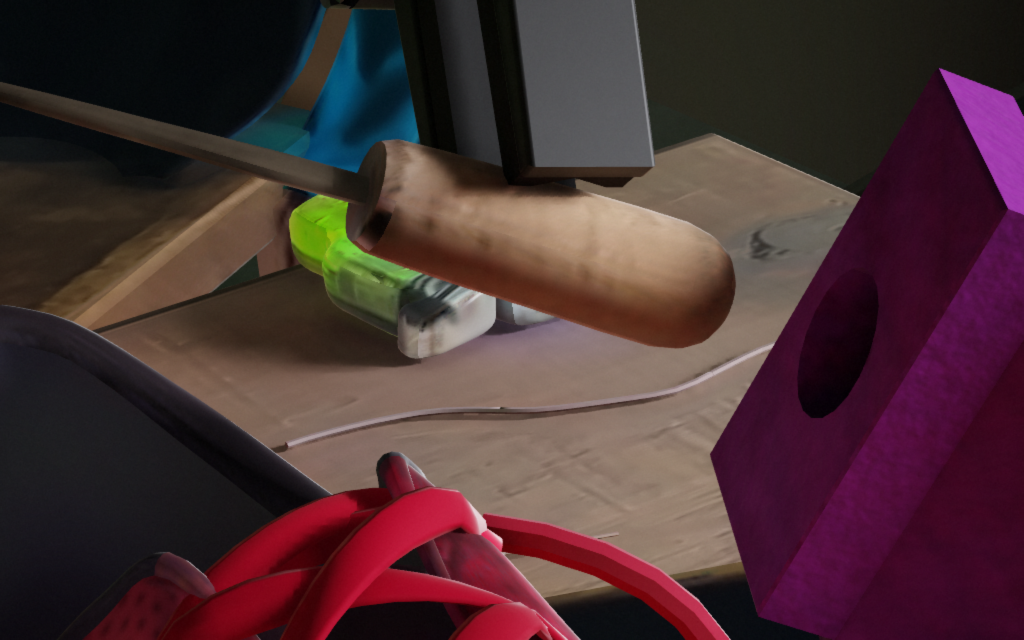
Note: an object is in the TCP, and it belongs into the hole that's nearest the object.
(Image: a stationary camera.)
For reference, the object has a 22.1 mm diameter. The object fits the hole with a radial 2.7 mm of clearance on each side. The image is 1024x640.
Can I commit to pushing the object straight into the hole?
Yes. It's lined up and straight, so guide it straight in.
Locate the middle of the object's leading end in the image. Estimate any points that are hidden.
(723, 301)
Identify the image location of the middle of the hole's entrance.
(837, 342)
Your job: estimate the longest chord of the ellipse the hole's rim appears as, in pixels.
157 px
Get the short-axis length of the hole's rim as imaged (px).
65 px
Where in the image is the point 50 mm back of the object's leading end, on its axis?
(461, 220)
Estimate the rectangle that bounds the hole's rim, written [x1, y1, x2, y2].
[797, 267, 878, 418]
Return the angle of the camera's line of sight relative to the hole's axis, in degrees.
65.6 deg
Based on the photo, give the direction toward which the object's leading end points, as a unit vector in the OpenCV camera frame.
[0.90, 0.27, 0.33]
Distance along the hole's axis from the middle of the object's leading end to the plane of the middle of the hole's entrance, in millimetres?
23 mm
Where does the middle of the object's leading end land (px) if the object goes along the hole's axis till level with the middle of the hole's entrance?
(837, 340)
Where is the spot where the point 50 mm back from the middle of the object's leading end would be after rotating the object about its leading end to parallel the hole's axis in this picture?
(463, 211)
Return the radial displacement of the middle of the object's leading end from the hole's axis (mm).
1 mm
